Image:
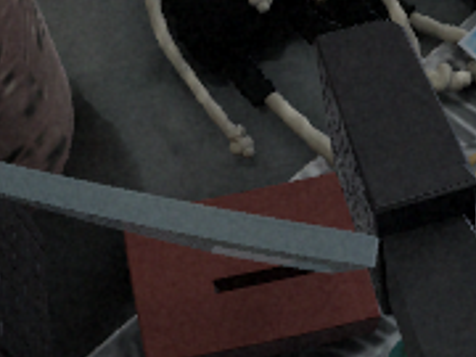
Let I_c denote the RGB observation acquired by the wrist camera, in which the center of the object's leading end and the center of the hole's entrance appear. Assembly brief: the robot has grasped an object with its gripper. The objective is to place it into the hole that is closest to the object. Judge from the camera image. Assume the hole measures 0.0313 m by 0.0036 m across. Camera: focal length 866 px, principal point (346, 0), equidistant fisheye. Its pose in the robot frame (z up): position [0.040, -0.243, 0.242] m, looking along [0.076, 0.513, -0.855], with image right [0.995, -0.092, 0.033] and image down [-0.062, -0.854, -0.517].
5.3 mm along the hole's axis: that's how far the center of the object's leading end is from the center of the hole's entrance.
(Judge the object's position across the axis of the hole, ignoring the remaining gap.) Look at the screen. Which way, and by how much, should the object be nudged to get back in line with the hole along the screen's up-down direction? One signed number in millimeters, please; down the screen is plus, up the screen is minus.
+2.4 mm

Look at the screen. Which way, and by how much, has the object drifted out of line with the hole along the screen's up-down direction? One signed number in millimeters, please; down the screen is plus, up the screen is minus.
-2.4 mm

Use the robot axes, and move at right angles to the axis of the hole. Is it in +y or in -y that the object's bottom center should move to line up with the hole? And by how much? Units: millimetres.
-y, 2.4 mm

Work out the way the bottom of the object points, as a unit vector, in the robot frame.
[0.02, 0.22, -0.97]

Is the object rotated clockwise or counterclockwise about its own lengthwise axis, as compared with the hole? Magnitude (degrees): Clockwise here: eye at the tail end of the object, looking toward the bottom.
Clockwise, 23°

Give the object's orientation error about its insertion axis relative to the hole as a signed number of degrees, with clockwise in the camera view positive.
23°

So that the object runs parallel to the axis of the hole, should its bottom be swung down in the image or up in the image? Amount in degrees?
Down, 13°

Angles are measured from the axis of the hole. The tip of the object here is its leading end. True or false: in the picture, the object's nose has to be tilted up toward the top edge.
False

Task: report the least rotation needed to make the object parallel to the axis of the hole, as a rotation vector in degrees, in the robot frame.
[-13, 1, 0]

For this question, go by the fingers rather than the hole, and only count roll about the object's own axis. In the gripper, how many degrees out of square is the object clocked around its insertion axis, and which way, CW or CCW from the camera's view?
25° CW

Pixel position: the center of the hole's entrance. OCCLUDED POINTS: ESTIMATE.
(274, 274)

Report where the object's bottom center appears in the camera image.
(272, 260)

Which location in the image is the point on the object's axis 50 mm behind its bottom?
(259, 255)

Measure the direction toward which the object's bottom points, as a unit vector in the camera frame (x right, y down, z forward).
[-0.03, 0.31, 0.95]

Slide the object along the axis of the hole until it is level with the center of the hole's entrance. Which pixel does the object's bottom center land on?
(273, 265)

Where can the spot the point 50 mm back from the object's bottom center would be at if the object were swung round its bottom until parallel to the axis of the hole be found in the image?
(260, 198)

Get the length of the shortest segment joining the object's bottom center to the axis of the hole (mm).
2.4 mm
